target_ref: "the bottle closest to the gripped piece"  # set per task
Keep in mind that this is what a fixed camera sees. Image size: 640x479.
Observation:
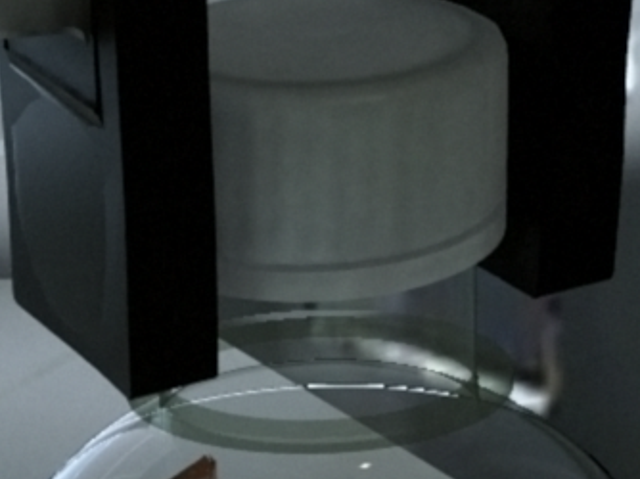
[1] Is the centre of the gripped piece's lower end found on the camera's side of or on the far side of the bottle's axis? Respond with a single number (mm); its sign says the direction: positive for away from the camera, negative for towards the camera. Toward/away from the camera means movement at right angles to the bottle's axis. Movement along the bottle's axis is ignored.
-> -0.5
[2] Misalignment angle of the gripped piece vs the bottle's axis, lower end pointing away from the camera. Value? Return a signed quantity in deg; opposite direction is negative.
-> +7
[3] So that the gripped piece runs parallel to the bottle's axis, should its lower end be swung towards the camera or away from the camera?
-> towards
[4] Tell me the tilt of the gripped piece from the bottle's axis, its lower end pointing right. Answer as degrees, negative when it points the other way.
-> -1
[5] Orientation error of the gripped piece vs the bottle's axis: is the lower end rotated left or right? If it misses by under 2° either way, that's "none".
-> none
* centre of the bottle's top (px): (317, 364)
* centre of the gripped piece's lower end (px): (313, 223)
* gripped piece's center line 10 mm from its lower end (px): (311, 96)
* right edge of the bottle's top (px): (514, 358)
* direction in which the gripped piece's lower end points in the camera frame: [0.05, 0.92, 0.40]
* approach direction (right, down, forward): [0.06, 0.96, 0.28]
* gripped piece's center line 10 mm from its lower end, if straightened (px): (308, 92)
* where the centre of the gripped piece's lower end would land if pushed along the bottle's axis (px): (318, 366)
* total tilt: 7°
